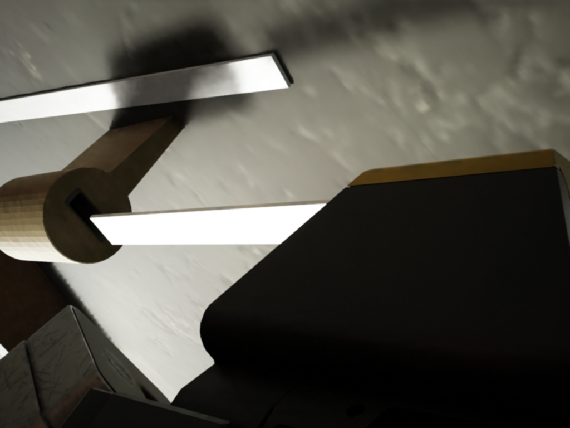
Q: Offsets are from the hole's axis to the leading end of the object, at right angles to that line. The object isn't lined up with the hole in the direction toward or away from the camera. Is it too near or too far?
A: Too near

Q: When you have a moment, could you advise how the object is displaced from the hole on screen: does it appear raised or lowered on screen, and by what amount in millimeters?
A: Lowered, 5.9 mm

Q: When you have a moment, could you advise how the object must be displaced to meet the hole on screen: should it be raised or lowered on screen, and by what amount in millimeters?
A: Raised, 5.9 mm

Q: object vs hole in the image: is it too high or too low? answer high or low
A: low
